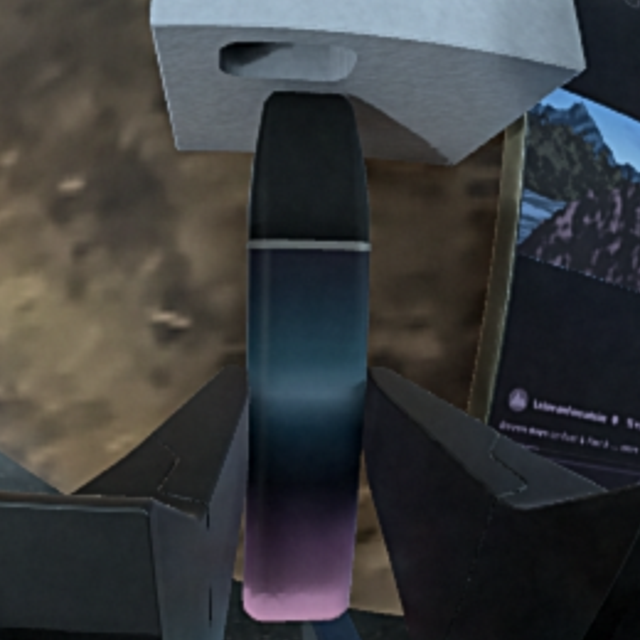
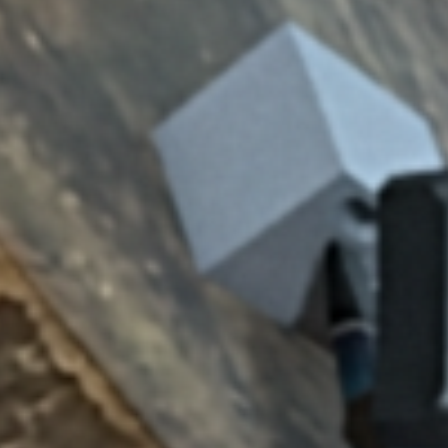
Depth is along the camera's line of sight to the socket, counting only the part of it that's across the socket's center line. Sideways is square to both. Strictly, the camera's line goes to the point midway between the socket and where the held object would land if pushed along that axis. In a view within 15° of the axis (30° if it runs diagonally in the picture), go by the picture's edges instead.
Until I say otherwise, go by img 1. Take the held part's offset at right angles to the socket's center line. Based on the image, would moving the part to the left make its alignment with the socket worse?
No

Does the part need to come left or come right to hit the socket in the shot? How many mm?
Left, 3.4 mm

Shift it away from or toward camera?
Toward

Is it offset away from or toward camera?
Away

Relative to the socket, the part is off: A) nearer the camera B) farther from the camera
B

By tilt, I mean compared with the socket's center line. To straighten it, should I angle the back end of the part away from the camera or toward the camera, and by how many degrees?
Toward the camera, 7 degrees

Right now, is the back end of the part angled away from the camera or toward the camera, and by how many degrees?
Away from the camera, 7 degrees

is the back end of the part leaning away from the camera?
yes
